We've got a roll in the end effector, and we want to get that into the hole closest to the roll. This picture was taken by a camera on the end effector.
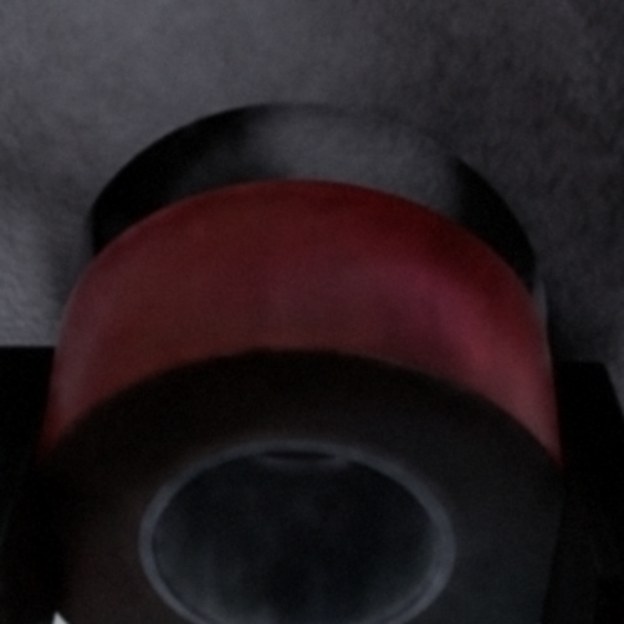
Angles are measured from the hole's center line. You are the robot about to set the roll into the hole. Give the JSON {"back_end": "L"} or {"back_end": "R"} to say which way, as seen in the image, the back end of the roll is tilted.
{"back_end": "R"}
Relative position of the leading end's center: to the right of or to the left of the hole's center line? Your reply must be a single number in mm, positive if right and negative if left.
0.4
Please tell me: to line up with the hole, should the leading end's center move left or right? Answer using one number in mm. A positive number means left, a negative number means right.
0.4
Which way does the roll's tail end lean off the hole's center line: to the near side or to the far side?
far side
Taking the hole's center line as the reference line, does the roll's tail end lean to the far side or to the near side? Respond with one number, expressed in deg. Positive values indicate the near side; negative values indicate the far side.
-10
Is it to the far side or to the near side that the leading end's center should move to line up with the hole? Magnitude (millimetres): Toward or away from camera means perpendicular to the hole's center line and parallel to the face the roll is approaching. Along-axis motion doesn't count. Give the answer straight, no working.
near side, 0.1 mm
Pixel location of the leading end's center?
[303, 371]
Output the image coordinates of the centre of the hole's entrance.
[305, 321]
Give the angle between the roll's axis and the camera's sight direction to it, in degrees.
43°
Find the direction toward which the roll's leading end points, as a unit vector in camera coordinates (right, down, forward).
[0.01, -0.64, 0.77]
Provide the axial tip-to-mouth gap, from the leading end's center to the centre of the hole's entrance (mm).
10.3 mm
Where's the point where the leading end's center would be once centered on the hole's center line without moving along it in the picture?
[299, 370]
